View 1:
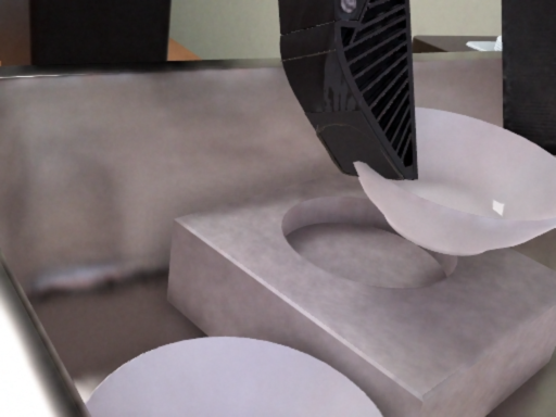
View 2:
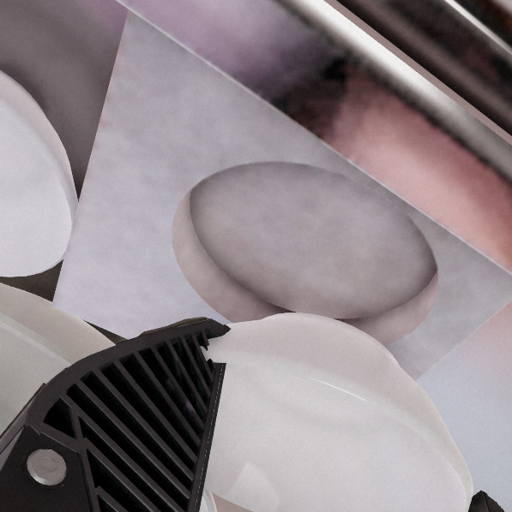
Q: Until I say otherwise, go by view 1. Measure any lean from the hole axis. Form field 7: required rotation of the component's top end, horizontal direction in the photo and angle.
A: Left, 3°
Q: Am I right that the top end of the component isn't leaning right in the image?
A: No
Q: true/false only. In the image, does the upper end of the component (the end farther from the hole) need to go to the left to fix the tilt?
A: true
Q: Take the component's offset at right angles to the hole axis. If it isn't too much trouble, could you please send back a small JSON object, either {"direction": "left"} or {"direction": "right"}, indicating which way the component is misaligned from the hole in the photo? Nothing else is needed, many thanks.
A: {"direction": "right"}
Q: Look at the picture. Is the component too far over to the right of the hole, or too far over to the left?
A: right
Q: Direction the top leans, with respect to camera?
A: Toward the camera.
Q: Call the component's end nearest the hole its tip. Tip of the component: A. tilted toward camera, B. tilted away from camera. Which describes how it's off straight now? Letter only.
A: B
